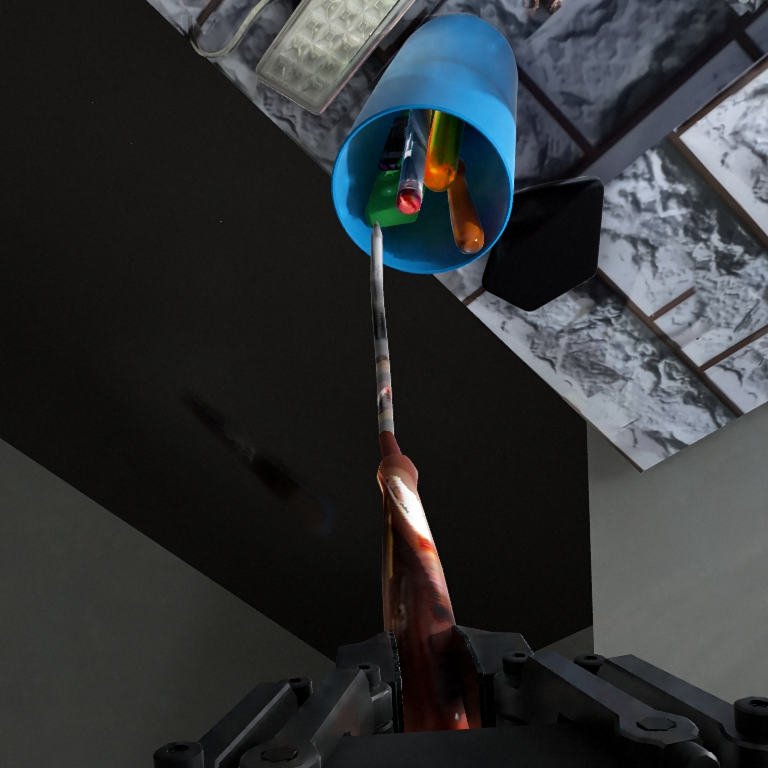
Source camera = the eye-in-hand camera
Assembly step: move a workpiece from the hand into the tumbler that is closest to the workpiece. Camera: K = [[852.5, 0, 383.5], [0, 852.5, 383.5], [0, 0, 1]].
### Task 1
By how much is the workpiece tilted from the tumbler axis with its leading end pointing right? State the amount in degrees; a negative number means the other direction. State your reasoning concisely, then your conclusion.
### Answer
Leading end at (376, 223)
50 mm back along its center line: (384, 286)
If it were straight, that would be at (354, 280)
The difference has a component of 30.4 px right
At about 2.49 px/mm, that's 30.4 / 2.49 = 12.2 mm
Its back end leans asin(12.2 / 50) = 14° that way, so its leading end points left
So: -14

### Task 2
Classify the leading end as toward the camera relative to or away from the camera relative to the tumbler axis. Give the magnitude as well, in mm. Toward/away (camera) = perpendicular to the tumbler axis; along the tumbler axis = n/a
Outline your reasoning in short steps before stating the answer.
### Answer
Leading end at (376, 223), tumbler at (420, 195)
Gap along the axis ≈ 18.4 mm
Pushed straight in, it lands at (382, 205)
Its miss has a component of 21.7 px away from the camera
Scale that way ≈ 1.98 px/mm
Offset = 21.7 / 1.98 = 11.0 mm
So: away, 11.0 mm

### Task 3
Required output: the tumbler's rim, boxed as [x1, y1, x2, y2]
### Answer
[335, 109, 508, 271]

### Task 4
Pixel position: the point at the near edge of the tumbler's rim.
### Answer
(449, 113)

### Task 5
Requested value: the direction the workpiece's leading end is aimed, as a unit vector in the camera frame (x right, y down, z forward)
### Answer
[-0.08, -0.65, 0.75]

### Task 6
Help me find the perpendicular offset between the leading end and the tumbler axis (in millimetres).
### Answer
18.4 mm
